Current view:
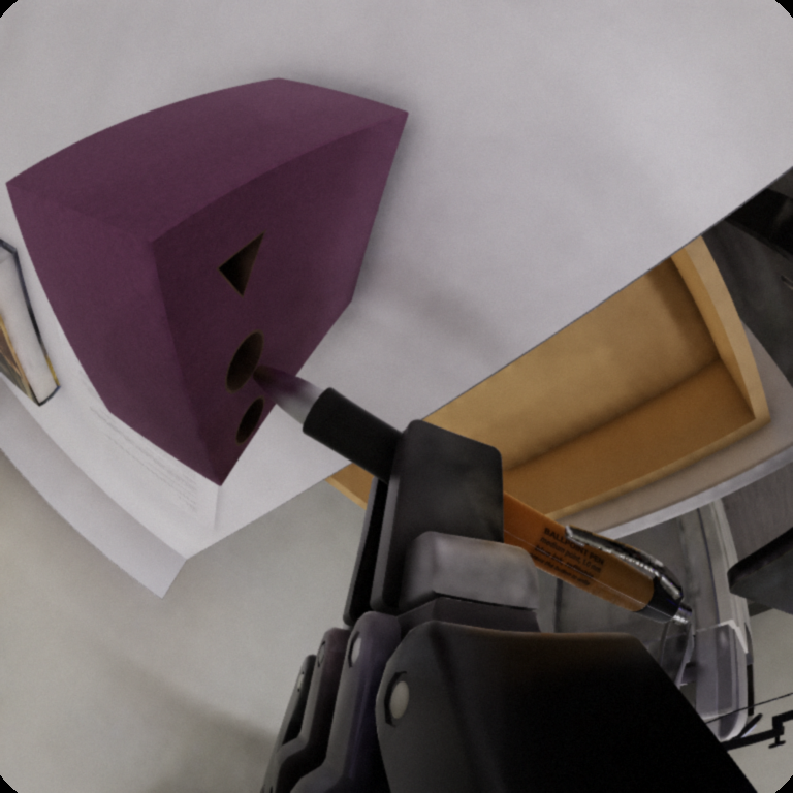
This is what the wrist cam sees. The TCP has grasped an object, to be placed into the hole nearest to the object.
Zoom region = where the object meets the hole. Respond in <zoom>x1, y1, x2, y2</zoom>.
<zoom>200, 290, 510, 600</zoom>
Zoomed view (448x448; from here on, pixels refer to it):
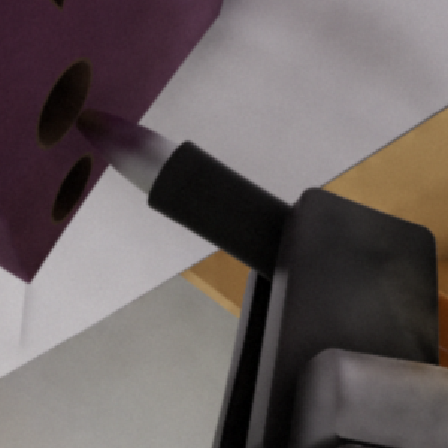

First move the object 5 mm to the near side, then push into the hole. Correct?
No. Tilt the object's back end 5.2° toward the top of the picture and 2.9° to the far side, pivoting on its leading end. Then make that move, and push it straight in.
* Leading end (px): [82, 117]
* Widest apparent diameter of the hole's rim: 93 px
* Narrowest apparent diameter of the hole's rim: 34 px
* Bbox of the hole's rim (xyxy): [38, 61, 90, 145]
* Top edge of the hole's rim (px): [86, 62]
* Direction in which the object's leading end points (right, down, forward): [-0.86, -0.52, 0.05]
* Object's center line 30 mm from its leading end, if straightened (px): [249, 202]
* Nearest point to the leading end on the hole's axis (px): [74, 108]
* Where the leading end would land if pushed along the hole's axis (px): [73, 112]
